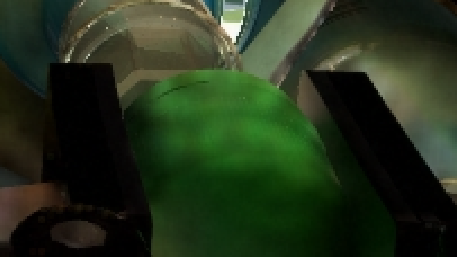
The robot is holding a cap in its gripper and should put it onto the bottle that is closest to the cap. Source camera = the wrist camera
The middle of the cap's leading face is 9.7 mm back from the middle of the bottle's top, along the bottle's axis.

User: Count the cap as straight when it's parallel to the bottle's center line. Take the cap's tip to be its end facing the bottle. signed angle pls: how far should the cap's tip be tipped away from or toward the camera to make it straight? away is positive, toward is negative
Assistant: +5°

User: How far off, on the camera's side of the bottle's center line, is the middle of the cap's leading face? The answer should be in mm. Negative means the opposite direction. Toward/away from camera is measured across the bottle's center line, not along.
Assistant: 0.3
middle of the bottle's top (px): (164, 144)
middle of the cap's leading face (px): (208, 166)
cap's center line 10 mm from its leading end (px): (223, 212)
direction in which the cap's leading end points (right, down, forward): [-0.04, -0.29, 0.96]
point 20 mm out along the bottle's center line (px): (185, 220)
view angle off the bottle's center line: 25 degrees
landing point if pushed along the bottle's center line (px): (197, 132)
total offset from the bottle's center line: 4.2 mm
